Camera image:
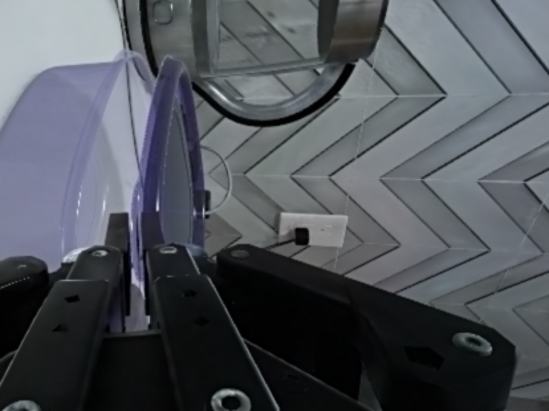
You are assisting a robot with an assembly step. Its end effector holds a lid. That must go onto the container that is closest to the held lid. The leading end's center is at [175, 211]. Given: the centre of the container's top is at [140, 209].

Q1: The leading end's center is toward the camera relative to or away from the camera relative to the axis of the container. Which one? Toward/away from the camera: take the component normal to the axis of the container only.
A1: away
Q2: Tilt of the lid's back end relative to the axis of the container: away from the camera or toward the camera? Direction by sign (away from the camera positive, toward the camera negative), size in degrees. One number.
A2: 1
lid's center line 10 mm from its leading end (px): [190, 210]
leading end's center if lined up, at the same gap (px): [170, 210]
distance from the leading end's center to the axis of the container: 15.7 mm
